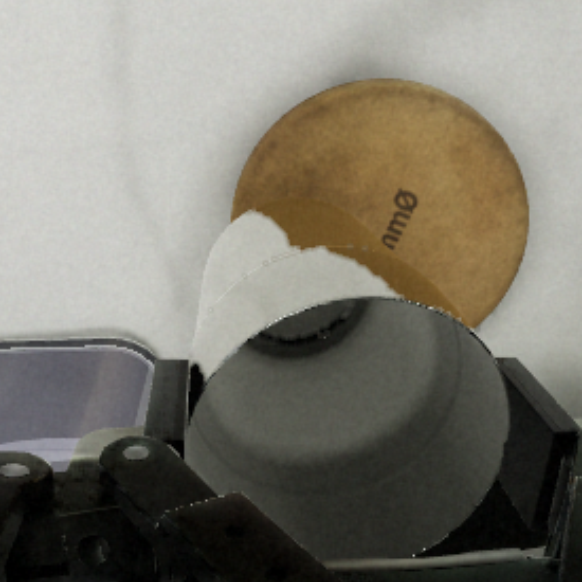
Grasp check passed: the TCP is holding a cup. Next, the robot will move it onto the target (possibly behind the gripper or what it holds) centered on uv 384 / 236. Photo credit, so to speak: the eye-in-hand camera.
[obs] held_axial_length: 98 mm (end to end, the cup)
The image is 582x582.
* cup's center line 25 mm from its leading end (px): [302, 308]
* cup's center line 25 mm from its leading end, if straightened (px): [293, 316]
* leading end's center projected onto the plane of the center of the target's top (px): [290, 263]
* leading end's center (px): [291, 277]
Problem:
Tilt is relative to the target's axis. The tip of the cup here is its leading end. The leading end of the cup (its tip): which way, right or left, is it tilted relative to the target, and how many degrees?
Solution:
Left, 7°
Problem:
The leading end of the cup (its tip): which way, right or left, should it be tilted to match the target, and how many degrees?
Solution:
Right, 7°
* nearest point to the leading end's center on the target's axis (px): [388, 249]
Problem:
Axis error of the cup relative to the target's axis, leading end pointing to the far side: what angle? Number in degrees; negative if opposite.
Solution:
4
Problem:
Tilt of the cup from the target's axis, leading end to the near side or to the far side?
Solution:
far side
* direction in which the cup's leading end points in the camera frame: [0.01, -0.36, 0.93]
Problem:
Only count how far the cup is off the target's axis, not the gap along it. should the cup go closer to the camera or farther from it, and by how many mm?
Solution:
closer to the camera, 2.7 mm
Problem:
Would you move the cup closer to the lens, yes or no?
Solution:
Yes
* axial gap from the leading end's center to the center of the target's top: 10.2 mm
